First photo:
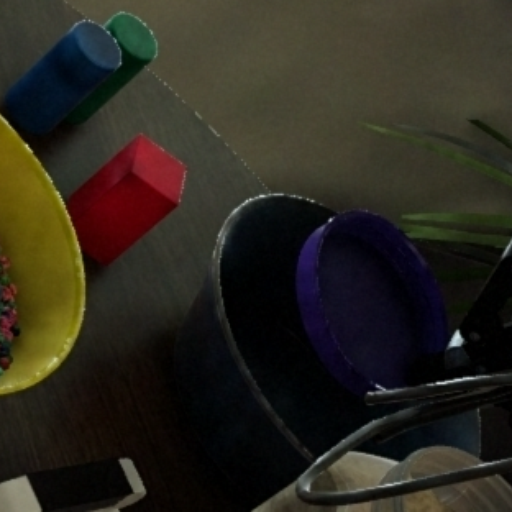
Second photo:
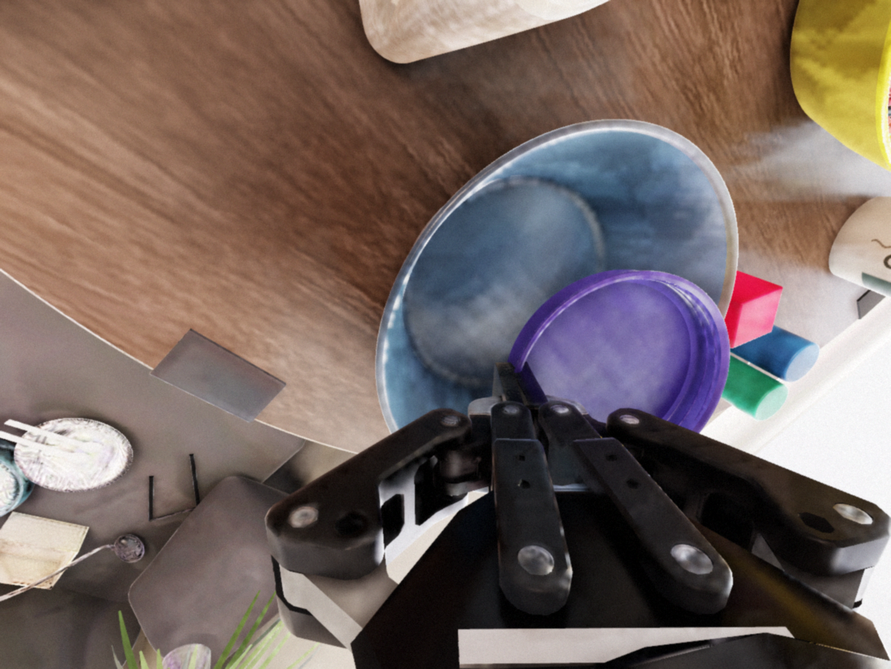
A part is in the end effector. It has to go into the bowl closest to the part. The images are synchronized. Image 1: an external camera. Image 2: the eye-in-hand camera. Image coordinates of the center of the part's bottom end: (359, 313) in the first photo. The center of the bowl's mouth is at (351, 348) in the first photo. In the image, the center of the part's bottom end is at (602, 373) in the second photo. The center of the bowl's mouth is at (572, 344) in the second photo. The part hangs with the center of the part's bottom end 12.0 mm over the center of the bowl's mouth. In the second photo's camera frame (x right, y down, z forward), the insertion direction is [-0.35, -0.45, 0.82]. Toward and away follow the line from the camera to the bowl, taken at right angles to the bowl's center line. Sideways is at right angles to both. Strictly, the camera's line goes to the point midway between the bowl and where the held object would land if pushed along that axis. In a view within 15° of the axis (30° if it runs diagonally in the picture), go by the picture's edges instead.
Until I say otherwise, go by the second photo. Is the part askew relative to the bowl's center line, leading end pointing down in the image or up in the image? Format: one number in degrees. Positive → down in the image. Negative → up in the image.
0

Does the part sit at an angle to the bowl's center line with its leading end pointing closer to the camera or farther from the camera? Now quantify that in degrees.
farther, 12°

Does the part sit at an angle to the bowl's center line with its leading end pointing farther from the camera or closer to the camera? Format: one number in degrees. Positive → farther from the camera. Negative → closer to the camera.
12

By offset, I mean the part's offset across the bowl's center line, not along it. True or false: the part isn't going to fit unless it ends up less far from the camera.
True
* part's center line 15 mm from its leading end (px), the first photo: (383, 303)
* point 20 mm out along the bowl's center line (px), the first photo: (379, 327)
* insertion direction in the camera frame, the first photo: [-0.62, 0.52, 0.58]
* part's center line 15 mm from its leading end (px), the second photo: (623, 389)
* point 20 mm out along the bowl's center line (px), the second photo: (602, 368)
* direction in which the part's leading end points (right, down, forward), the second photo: [-0.19, -0.34, 0.92]
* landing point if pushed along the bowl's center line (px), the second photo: (585, 359)
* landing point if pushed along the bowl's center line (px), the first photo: (343, 325)

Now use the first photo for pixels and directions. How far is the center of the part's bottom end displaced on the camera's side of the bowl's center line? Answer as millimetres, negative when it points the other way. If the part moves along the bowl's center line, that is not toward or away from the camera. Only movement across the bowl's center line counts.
-6

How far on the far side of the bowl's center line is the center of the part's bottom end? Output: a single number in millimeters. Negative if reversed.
6

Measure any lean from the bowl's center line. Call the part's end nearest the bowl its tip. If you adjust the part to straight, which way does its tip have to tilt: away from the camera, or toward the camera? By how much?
Toward the camera, 5 degrees

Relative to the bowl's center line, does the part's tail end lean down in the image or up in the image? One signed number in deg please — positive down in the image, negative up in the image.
11

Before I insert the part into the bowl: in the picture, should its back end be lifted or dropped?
Lifted
